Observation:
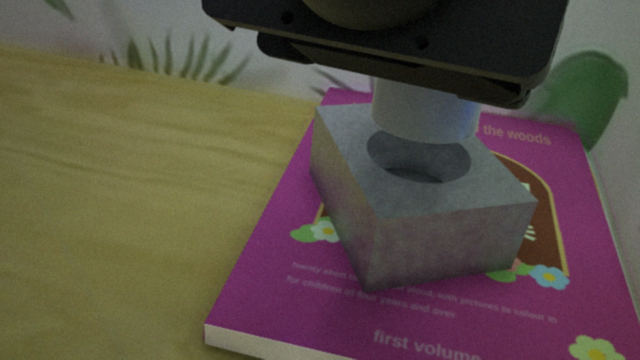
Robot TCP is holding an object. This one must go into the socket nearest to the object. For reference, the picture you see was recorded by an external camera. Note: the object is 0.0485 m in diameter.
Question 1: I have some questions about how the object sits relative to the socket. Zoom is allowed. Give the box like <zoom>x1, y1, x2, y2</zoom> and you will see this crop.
<zoom>330, 40, 550, 260</zoom>
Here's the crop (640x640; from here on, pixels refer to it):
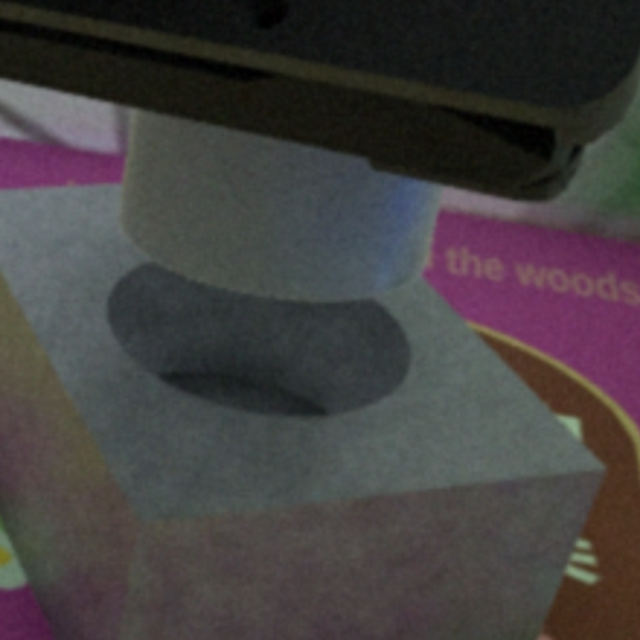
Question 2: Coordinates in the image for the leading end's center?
(269, 241)
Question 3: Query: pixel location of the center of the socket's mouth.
(257, 327)
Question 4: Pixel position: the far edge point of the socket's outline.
(273, 256)
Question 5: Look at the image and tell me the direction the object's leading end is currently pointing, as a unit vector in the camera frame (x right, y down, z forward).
[-0.08, 0.88, 0.47]
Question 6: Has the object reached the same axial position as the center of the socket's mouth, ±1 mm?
No
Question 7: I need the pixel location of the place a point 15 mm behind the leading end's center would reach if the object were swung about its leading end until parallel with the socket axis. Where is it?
(288, 156)
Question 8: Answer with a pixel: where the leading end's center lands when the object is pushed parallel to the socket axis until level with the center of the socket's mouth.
(252, 316)
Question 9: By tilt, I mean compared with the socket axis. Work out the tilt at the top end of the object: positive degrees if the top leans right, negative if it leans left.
-2°
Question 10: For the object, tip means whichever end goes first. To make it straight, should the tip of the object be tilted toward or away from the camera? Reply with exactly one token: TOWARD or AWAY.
AWAY
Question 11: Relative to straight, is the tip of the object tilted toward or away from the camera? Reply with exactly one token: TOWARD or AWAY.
TOWARD
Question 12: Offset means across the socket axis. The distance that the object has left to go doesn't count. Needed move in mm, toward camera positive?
3.0 mm
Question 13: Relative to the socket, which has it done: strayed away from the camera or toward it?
away
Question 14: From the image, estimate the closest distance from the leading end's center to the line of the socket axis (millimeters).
3.2 mm
